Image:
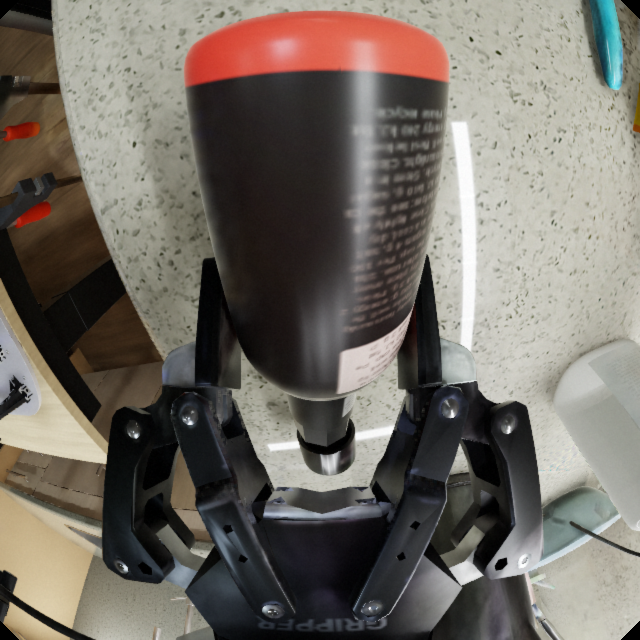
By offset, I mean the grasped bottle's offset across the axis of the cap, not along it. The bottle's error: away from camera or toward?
Toward the camera.
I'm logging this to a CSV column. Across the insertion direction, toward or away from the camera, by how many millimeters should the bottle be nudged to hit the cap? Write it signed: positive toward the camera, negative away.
-7
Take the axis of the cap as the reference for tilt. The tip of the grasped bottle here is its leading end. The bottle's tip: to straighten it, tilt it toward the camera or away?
Toward, by 17°.
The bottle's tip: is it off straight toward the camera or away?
Away, by 17°.
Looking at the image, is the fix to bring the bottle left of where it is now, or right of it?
The fix is to bring it right.
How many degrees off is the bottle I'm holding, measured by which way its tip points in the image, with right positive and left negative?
-3°
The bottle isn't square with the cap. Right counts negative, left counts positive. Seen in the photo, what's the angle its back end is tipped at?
-3°
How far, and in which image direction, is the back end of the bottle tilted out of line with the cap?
3° to the right
